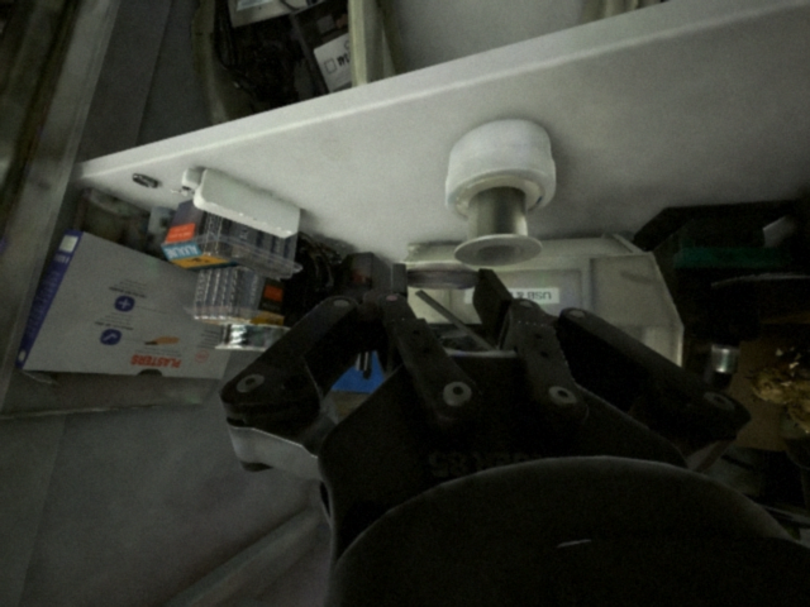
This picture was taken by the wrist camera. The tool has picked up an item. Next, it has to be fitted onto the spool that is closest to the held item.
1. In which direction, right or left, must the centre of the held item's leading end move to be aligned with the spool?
Right

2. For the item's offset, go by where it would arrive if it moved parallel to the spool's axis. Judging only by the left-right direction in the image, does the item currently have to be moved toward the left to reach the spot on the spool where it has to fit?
No

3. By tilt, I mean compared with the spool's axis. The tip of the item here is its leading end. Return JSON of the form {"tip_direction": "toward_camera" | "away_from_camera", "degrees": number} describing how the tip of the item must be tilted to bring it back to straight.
{"tip_direction": "away_from_camera", "degrees": 9}

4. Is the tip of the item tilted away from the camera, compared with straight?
No

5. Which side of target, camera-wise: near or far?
Far.

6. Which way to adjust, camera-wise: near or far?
Near.

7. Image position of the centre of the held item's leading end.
(440, 266)

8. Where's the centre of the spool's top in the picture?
(496, 254)

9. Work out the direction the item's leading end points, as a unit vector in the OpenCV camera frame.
[0.03, -1.00, 0.04]

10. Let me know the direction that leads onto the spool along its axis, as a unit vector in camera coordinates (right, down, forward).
[0.06, -0.98, 0.19]

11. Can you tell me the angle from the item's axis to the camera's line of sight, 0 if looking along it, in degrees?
81

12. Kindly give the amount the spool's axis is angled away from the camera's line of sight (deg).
70

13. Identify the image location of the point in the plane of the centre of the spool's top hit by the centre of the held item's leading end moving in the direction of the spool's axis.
(441, 257)

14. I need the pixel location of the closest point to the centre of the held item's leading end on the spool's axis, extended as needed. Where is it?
(496, 264)

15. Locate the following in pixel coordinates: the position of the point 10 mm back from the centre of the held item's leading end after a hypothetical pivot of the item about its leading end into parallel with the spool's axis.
(440, 284)
